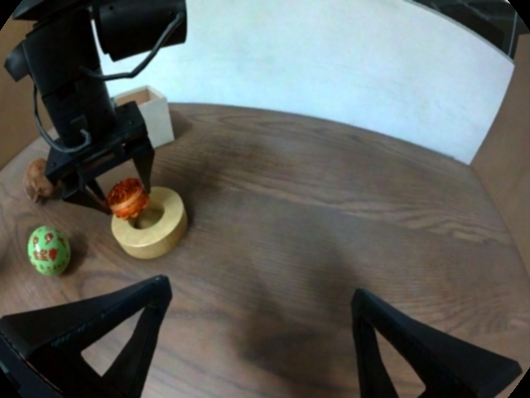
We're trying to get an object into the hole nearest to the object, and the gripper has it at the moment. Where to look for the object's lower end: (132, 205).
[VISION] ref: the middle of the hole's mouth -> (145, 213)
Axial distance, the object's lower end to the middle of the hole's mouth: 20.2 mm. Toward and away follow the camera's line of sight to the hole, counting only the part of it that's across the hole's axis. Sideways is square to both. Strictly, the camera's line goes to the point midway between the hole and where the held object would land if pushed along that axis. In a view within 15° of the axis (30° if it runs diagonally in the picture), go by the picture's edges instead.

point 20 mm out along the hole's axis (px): (140, 201)
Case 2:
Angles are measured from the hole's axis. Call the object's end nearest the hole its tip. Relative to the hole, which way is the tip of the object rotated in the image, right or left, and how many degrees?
Right, 5.1 degrees
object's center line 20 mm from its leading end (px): (125, 193)
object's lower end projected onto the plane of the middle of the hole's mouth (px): (138, 216)
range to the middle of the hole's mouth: 29.1 cm
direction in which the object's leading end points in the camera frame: [0.06, 0.71, 0.70]
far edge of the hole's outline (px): (139, 201)
